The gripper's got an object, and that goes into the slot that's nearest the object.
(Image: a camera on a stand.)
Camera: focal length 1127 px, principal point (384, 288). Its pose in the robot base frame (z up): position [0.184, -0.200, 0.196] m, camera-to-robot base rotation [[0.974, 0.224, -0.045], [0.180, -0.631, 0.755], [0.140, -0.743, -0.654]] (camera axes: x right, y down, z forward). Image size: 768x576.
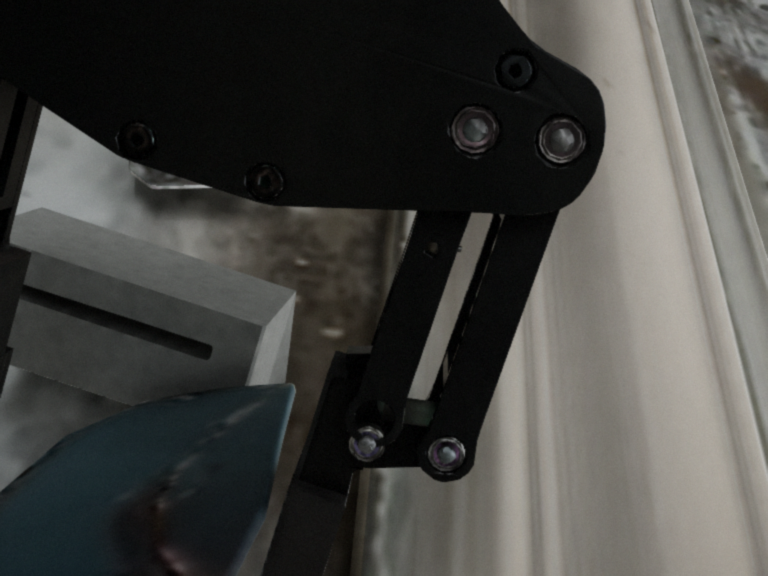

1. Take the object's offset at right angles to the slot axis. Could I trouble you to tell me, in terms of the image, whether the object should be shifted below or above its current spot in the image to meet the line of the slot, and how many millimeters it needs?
Above, 13.8 mm

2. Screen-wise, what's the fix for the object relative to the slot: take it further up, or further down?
Take it further up on the screen.

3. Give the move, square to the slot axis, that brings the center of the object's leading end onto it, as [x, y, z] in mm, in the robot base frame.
[-20.7, 4.7, 8.4]

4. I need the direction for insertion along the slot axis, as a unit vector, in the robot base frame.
[0.00, 0.87, -0.48]

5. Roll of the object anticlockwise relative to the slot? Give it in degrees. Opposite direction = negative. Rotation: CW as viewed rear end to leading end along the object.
27

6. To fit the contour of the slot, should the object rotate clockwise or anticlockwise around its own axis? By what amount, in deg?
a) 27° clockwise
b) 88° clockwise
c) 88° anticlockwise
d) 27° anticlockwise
a

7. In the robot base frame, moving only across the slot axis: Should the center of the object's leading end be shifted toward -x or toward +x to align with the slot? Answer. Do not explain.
-x

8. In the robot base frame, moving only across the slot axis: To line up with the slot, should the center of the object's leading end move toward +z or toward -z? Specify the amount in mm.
8.4 mm +z

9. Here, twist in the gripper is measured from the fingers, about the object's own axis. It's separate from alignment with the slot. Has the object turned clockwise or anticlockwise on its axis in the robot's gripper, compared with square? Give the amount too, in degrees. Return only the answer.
27° anticlockwise

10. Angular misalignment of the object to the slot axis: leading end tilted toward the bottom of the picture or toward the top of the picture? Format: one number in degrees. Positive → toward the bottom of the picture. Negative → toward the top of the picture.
-1

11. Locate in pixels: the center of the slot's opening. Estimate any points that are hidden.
(107, 319)

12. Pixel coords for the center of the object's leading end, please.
(203, 395)

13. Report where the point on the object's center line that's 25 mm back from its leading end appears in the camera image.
(165, 440)

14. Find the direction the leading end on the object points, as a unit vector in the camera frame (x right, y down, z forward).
[0.10, -0.21, 0.97]

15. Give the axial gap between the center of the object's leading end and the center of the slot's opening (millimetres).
1.4

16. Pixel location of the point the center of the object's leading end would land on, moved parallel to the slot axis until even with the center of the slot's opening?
(205, 392)
